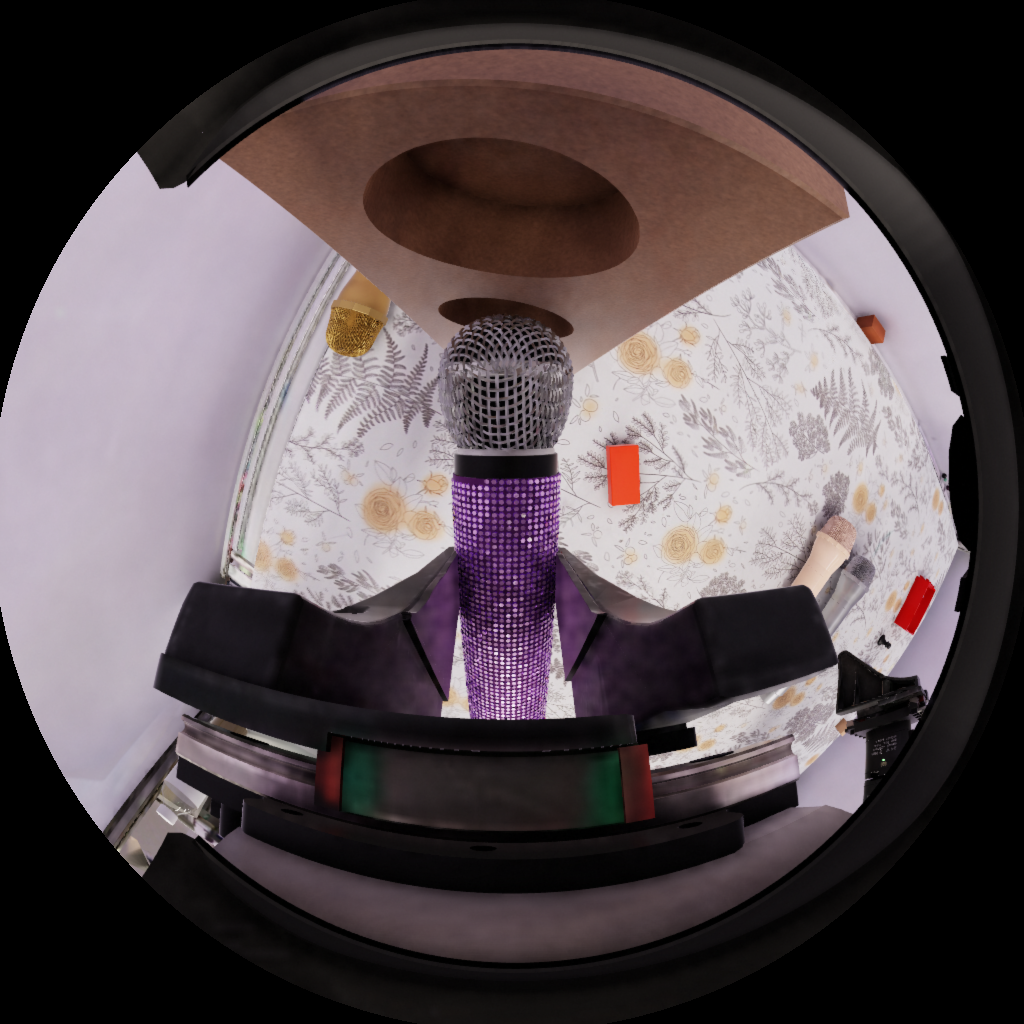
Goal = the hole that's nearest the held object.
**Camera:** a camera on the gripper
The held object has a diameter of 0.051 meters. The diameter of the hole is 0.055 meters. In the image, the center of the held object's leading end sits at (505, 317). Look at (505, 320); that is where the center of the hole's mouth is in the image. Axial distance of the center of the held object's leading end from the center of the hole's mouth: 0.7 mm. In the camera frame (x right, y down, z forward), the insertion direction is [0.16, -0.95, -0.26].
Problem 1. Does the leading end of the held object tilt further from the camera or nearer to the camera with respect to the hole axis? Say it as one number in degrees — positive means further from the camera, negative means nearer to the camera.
2.4
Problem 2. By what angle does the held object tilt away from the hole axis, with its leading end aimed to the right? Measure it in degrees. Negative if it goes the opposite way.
-9.2
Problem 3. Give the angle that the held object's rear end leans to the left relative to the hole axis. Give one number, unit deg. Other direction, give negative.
-9.2
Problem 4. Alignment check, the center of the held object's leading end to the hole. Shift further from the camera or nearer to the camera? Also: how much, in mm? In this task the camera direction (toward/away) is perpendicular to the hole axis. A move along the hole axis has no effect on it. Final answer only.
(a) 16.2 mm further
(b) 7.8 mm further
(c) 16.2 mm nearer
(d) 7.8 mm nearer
b
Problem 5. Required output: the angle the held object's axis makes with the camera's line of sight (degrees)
72.2
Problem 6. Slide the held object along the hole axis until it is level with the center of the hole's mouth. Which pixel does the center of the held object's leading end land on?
(506, 315)
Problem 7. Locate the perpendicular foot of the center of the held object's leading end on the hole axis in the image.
(505, 322)
